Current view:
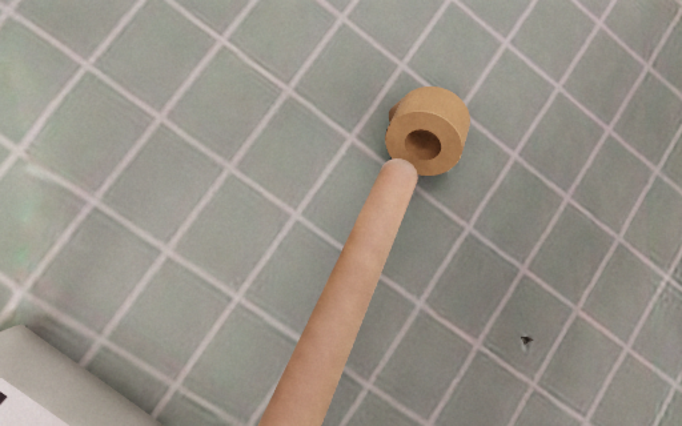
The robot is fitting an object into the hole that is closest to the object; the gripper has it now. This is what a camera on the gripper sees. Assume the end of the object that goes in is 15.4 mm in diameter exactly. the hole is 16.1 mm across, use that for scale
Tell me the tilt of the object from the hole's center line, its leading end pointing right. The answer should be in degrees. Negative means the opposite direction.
1

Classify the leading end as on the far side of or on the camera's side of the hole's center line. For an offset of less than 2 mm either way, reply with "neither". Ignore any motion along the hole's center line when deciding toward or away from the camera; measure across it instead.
neither

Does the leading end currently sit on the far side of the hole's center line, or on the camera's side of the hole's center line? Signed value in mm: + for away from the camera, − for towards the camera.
0

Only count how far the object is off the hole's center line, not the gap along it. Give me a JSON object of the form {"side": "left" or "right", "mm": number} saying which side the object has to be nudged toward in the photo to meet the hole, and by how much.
{"side": "right", "mm": 4}

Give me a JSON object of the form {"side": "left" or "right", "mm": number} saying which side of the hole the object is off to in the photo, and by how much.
{"side": "left", "mm": 4}

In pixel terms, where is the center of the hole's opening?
x=422, y=145

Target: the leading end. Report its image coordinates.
x=401, y=169

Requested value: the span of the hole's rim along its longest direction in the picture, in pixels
37 px

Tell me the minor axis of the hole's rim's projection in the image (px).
30 px

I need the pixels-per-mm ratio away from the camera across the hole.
1.9

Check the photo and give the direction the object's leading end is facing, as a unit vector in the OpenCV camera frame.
[0.35, -0.68, 0.65]

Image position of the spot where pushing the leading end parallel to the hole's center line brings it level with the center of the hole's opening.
x=413, y=141
